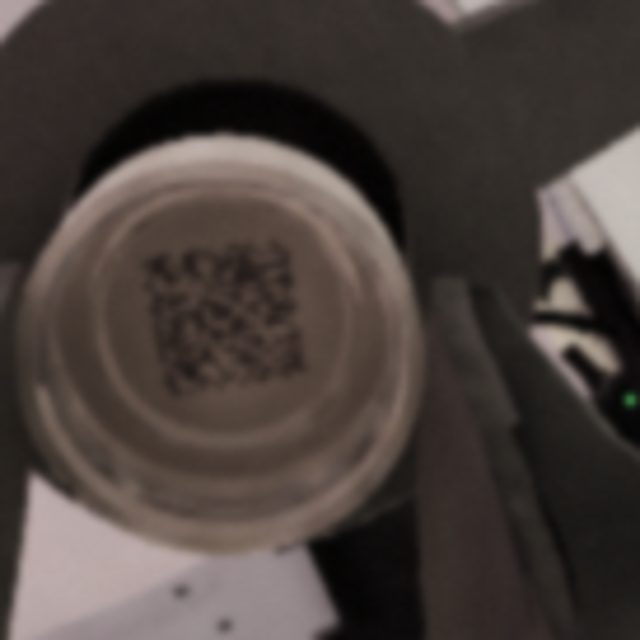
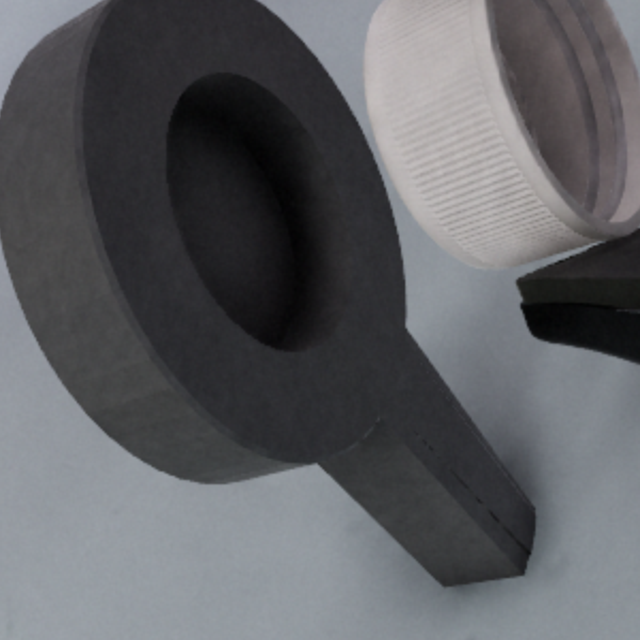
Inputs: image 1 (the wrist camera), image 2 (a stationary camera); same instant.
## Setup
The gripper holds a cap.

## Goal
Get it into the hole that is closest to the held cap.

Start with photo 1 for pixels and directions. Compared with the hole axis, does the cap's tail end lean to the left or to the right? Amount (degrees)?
0°
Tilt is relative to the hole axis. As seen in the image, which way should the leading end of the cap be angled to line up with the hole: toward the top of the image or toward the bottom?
bottom
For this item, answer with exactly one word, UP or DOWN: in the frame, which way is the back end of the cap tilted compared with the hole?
DOWN
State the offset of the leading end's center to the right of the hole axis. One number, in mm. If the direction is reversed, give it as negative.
-0.4
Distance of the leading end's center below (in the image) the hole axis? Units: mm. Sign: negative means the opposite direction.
0.1
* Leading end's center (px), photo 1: (225, 314)
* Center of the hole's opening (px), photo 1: (236, 257)
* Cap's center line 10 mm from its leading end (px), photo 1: (221, 349)
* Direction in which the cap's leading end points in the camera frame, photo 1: [-0.03, -0.32, 0.95]
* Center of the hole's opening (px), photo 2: (265, 210)
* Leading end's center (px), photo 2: (446, 132)
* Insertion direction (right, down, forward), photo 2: [-0.72, 0.24, 0.65]
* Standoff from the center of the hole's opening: 23.2 mm
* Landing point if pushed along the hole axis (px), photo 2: (263, 207)
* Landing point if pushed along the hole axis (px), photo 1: (232, 258)
